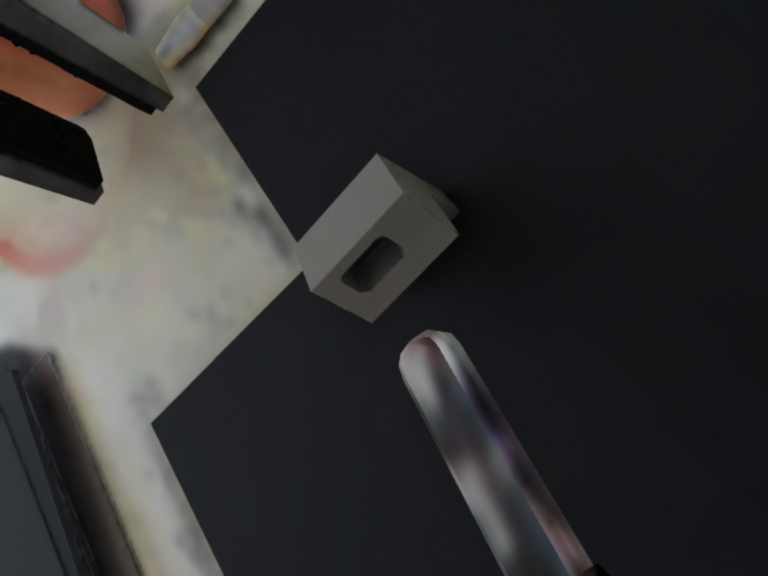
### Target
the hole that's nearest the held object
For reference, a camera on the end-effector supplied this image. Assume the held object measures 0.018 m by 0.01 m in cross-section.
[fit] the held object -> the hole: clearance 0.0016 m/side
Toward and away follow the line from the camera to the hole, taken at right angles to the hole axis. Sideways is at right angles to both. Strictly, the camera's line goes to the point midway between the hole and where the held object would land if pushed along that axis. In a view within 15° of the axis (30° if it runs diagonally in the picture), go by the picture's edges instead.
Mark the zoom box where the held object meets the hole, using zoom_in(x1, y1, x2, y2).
zoom_in(250, 80, 670, 500)
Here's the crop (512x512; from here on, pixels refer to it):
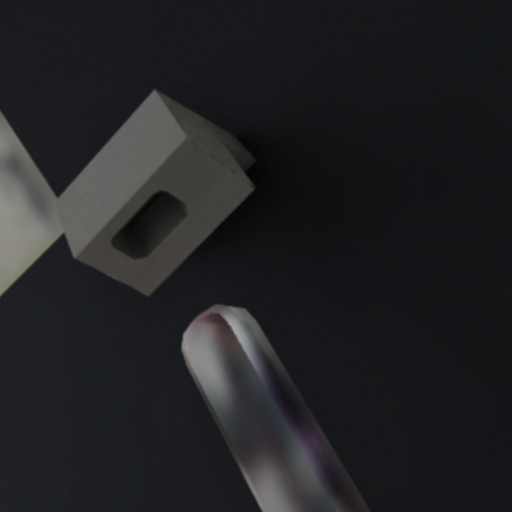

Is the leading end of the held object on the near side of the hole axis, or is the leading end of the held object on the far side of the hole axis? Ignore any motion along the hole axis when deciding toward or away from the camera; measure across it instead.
far side

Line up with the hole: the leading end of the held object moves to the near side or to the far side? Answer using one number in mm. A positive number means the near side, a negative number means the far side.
1.5

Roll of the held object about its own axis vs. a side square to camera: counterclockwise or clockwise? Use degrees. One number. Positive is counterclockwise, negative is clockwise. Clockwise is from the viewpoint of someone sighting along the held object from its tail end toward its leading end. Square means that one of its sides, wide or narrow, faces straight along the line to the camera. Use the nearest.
31

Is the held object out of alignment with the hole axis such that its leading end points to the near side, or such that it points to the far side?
near side

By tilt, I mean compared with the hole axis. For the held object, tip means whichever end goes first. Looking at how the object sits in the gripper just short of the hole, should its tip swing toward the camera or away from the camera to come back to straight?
Its tip should swing 15° away from the camera.

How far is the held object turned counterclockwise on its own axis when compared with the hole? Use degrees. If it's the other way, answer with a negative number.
8

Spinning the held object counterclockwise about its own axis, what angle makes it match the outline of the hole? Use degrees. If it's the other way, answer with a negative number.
-8
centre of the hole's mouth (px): x=150, y=226
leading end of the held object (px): x=206, y=316
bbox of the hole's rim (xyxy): [111, 191, 187, 259]
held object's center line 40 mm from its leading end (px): x=292, y=471
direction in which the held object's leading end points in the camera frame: [-0.41, -0.75, 0.52]
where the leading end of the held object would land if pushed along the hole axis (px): x=158, y=226
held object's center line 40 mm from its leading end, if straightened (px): x=280, y=456
